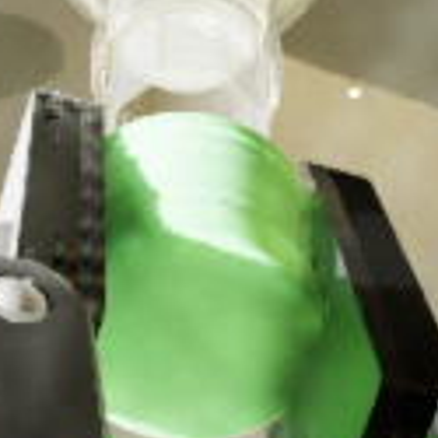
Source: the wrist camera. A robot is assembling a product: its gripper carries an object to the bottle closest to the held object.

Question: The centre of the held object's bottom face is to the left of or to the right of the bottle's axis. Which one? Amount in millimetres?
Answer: 0.2 mm right
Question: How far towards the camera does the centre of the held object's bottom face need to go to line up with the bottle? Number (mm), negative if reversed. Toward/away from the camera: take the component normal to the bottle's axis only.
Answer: 0.1
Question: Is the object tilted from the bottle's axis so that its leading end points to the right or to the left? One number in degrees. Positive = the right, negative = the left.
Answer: 0
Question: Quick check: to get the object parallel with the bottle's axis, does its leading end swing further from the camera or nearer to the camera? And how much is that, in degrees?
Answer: 6° further
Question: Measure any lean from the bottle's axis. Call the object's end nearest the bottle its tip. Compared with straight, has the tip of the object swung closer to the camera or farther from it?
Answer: closer
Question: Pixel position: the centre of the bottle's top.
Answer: [185, 142]
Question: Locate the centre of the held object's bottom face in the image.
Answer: [186, 210]
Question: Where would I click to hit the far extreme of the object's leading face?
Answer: [185, 304]
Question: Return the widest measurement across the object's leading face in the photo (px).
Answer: 239
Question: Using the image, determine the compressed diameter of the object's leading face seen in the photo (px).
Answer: 193
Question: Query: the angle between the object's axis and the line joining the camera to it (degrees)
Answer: 41
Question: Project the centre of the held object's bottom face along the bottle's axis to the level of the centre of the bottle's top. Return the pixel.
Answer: [186, 143]
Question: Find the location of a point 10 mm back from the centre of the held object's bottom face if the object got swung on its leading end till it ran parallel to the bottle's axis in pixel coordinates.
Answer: [185, 273]
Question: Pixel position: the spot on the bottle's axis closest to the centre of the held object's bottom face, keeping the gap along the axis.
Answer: [184, 209]
